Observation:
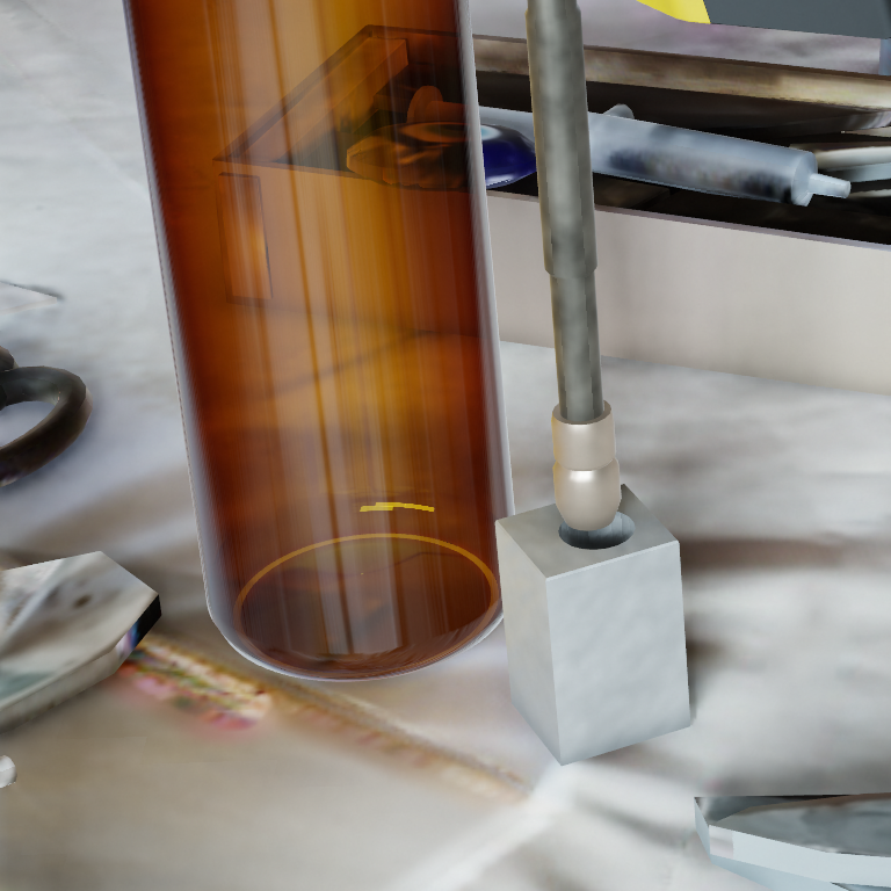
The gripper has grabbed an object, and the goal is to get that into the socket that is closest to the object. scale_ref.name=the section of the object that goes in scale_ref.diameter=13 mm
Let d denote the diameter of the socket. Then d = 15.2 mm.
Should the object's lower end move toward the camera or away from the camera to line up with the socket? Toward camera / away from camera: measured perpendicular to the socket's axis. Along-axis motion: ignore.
Toward

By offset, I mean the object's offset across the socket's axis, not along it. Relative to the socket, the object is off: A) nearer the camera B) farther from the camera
B

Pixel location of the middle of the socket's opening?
(596, 529)

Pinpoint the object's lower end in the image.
(590, 522)

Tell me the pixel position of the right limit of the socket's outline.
(635, 526)

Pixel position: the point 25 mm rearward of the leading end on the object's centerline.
(582, 413)

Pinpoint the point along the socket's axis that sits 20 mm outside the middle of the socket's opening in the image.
(590, 442)

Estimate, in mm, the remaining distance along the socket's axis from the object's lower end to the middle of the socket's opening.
0.9 mm

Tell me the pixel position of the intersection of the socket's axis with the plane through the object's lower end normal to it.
(596, 525)

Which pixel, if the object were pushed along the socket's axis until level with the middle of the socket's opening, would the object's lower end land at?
(590, 526)
